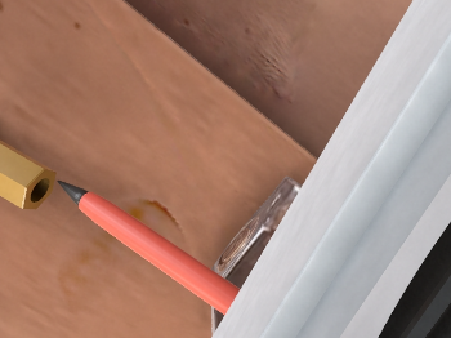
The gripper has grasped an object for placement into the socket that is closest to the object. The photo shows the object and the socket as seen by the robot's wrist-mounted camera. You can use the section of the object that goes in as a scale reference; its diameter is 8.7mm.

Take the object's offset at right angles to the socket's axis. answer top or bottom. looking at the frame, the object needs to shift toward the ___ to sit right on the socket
bottom
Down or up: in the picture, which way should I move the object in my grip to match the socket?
down
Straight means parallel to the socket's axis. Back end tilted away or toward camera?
toward
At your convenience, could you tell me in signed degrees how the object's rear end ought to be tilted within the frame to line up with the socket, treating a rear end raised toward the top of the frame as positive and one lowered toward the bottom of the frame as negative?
+4°
